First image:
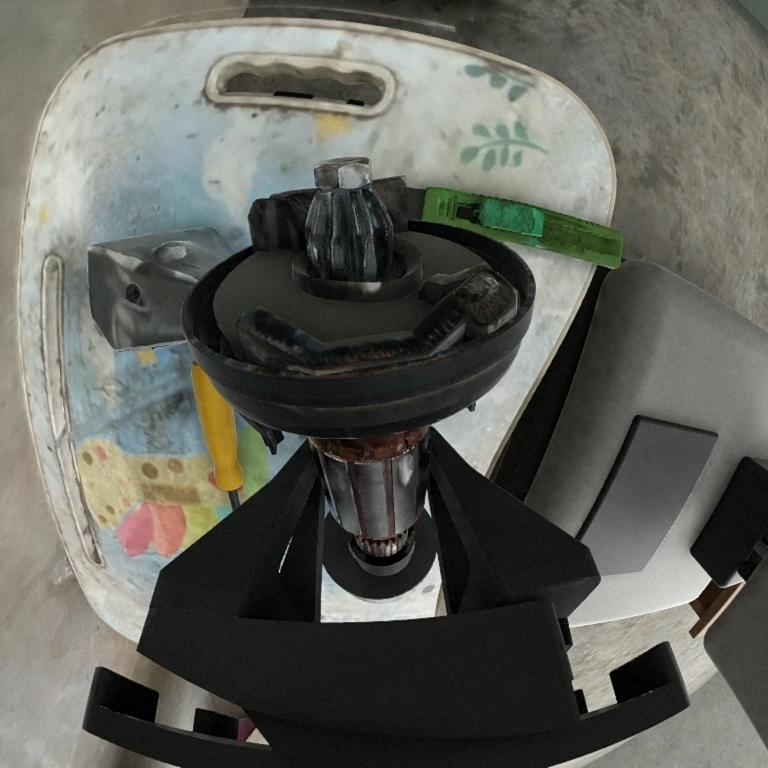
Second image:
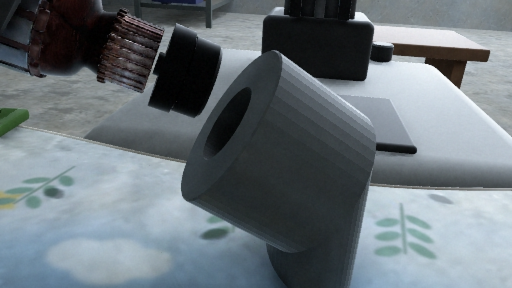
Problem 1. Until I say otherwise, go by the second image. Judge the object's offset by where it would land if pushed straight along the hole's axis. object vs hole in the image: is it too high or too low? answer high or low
high

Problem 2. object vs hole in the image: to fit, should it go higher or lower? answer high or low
low

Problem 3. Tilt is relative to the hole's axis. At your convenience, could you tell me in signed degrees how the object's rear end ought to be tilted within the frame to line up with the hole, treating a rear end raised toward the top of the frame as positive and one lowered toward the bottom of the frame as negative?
+12.2°

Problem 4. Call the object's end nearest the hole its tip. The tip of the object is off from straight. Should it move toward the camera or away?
away

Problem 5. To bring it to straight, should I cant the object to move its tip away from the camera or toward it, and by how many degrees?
Tip away from the camera, 2.7°

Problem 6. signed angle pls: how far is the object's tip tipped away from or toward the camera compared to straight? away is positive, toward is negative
-2.7°
